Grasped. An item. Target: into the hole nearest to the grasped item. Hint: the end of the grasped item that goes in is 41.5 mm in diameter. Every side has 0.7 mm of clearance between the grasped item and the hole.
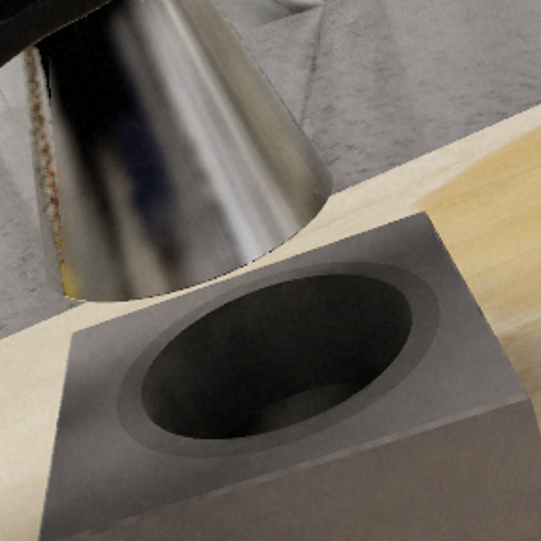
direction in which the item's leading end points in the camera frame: [0.32, 0.83, 0.46]
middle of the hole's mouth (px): (272, 349)
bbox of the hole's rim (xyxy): [140, 274, 412, 439]
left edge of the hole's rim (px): (140, 401)
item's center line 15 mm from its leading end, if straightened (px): (146, 123)
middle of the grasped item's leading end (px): (186, 222)
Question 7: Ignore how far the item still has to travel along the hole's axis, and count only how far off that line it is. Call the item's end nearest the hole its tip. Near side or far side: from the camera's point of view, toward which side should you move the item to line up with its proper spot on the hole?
Far side
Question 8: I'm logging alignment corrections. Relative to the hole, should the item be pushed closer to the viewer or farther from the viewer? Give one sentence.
It should be pushed farther from the viewer.
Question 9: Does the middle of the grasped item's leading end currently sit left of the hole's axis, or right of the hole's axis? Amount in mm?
4.7 mm left
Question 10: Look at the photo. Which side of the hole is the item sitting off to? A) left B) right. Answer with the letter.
A
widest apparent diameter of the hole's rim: 286 px
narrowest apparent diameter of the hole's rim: 138 px
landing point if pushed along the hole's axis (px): (247, 373)
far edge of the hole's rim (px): (248, 293)
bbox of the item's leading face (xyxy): [46, 153, 332, 303]
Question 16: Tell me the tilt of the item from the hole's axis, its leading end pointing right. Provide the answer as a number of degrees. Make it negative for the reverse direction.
-2
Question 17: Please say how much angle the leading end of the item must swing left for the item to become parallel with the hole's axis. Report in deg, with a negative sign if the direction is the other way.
-2
